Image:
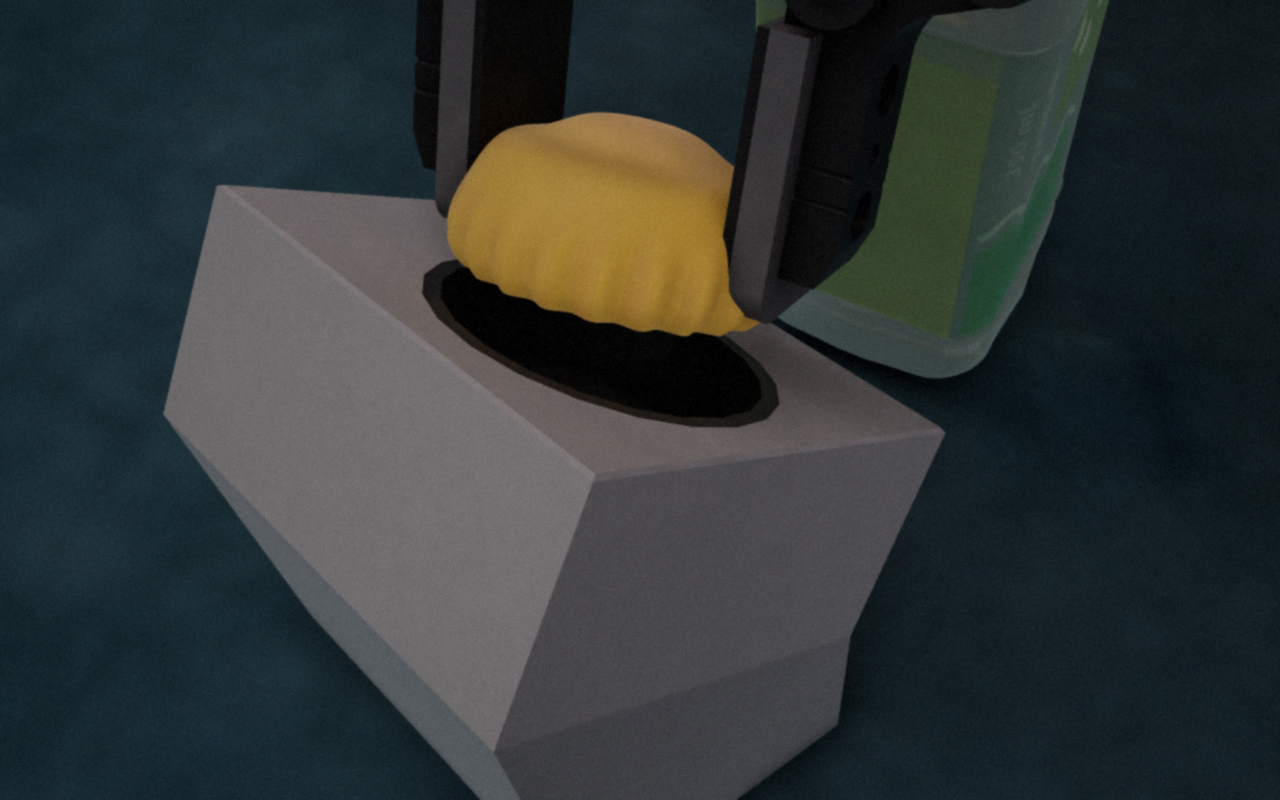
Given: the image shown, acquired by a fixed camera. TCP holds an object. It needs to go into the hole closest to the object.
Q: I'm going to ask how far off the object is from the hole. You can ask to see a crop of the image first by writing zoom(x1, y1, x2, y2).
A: zoom(230, 80, 790, 640)
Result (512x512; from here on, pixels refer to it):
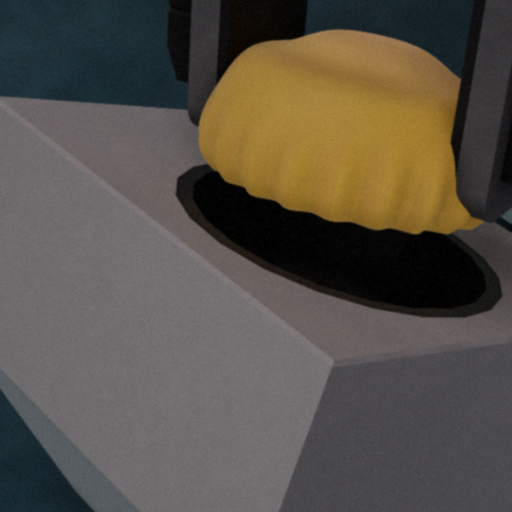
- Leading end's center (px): (346, 188)
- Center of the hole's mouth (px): (342, 233)
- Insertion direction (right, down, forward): [-0.33, 0.88, 0.35]

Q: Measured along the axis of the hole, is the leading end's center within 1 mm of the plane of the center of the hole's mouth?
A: No
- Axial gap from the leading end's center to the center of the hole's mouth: 8 mm
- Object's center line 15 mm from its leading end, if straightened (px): (379, 95)
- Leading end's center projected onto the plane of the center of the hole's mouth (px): (331, 232)

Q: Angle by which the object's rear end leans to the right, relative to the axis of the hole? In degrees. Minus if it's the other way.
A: -6.9

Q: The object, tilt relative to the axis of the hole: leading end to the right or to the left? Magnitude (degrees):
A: Right, 6.9°

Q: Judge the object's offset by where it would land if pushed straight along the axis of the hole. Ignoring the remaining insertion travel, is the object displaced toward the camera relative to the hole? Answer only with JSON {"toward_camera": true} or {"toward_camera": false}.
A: {"toward_camera": true}

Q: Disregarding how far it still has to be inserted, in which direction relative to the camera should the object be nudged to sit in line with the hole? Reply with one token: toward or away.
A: away

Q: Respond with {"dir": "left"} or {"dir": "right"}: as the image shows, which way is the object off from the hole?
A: {"dir": "left"}

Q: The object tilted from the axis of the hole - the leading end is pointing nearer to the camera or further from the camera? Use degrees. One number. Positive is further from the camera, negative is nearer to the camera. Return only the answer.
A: -3.0

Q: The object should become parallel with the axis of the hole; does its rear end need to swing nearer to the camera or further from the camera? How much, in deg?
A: Nearer, 3.0°
